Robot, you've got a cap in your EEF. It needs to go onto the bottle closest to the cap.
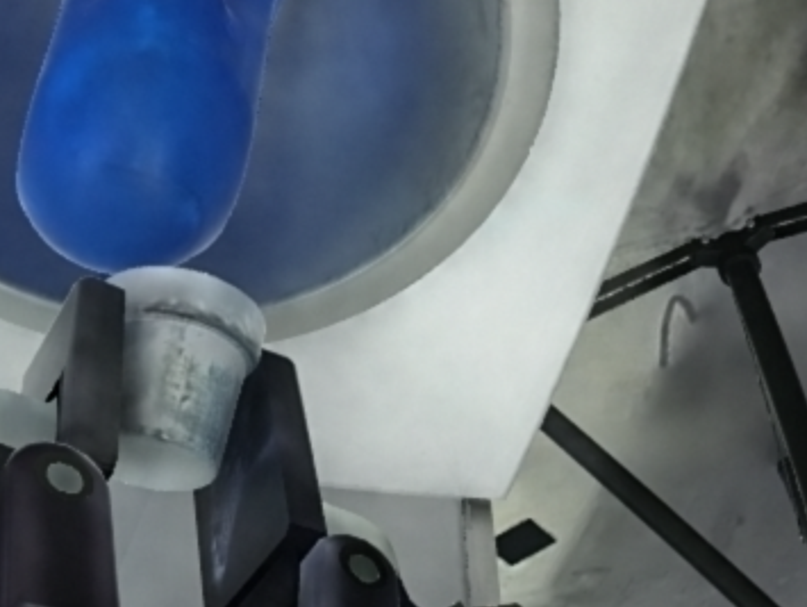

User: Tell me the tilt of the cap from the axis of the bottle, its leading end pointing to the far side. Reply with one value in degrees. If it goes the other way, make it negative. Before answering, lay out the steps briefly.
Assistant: If it were straight, the cap would be seen about 43° from end-on
It's seen about 59° from end-on
Its tail end leans 59 - 43 = 16° to the far side, so its leading end points to the near side
Answer: -16
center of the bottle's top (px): [123, 211]
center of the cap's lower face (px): [179, 314]
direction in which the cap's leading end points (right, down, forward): [0.19, -0.83, 0.53]
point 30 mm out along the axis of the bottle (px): [97, 341]
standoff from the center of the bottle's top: 22.1 mm
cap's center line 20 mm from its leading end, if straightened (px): [166, 415]
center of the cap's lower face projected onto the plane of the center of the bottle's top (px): [192, 220]
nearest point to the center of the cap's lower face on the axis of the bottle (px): [105, 303]
